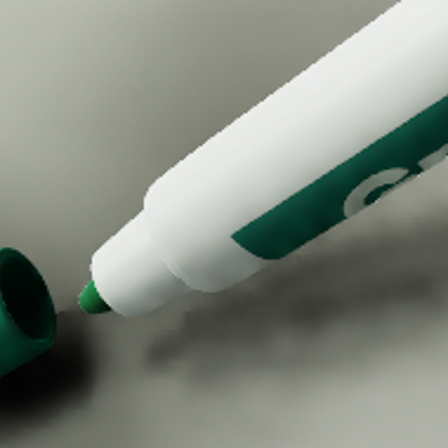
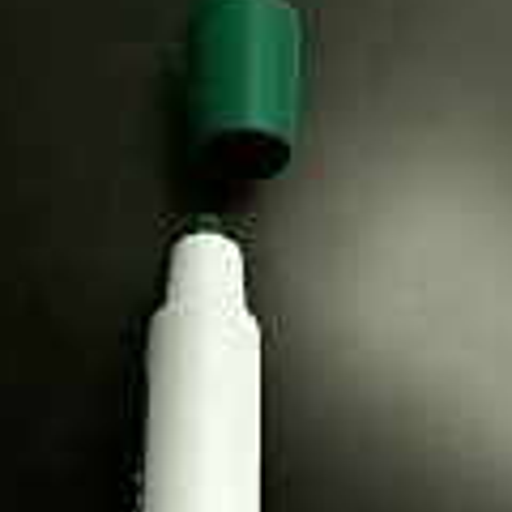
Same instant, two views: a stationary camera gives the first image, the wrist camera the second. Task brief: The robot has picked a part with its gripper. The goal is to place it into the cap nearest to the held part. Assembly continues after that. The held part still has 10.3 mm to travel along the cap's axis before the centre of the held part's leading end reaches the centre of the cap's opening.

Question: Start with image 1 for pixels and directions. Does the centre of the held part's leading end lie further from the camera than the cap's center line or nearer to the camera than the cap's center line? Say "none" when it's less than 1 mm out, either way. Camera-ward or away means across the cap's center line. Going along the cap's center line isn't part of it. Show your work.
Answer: Image 1: leading end at [86, 305], cap at [26, 298]
Image 2: leading end at [208, 218], cap at [242, 157]
Let g be the gap along the axis, d the offset away from image 1's camera, and s the offset downward in image 1
s ≈ 4.5 mm
In image 1 it looks 7.5 mm out along the axis: 0.87 g + 0.49 d - 0.01 s = 7.5
In image 2 it looks -5.4 mm across the axis (right is positive): 0.59 d - 0.81 s = -5.4
Solving: g = 10.3 mm, d = -3.0 mm
Answer: Nearer

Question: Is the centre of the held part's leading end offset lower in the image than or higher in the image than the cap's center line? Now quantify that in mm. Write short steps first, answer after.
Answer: Leading end at [86, 305], cap at [26, 298]
Gap along the axis ≈ 10.3 mm
Pushed straight in, it lands at [29, 329]
Its miss has a component of 30.0 px toward the bottom of the picture
Scale that way ≈ 6.69 px/mm
Offset = 30.0 / 6.69 = 4.5 mm
Answer: Lower, 4.5 mm

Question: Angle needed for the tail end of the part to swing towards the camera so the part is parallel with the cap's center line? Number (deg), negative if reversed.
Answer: -11
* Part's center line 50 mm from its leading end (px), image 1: [360, 122]
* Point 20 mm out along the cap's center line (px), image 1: [137, 248]
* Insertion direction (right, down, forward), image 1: [-0.81, 0.33, 0.49]
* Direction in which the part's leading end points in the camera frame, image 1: [-0.65, 0.40, 0.65]
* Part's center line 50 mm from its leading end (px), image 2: [198, 502]
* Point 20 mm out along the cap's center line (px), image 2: [239, 276]
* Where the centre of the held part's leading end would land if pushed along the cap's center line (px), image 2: [209, 157]
